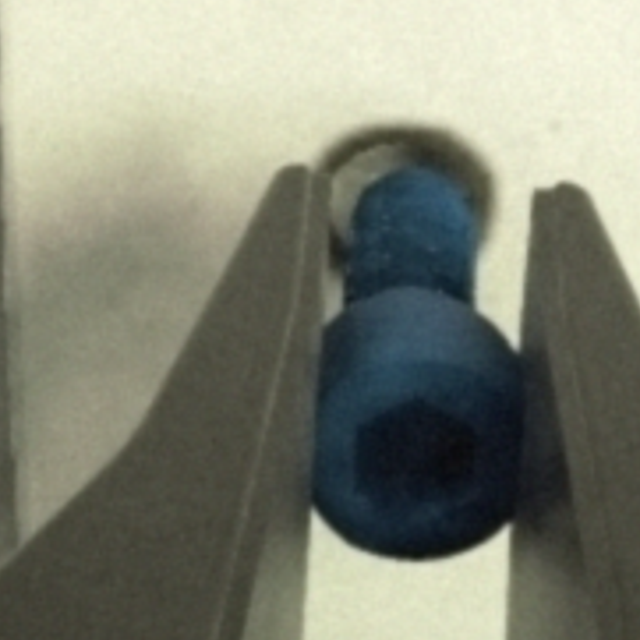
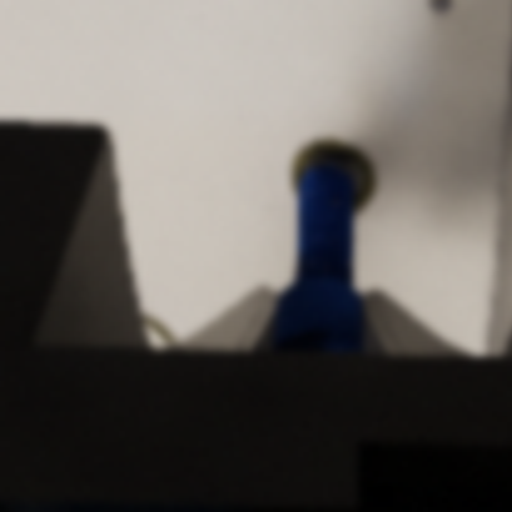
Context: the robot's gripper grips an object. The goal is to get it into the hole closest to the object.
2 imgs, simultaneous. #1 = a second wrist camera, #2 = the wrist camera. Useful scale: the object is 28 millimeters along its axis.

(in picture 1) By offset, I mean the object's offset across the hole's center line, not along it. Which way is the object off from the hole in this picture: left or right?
right
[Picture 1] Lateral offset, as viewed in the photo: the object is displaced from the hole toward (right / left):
Right
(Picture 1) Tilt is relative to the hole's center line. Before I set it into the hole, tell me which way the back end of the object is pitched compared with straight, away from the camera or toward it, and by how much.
Toward the camera by 11°
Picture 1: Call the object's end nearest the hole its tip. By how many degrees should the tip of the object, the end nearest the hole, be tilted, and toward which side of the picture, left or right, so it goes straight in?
4° to the left
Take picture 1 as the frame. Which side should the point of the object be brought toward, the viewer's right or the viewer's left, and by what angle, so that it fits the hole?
The viewer's left, 4°
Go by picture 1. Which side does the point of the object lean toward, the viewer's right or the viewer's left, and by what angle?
The viewer's right, 4°
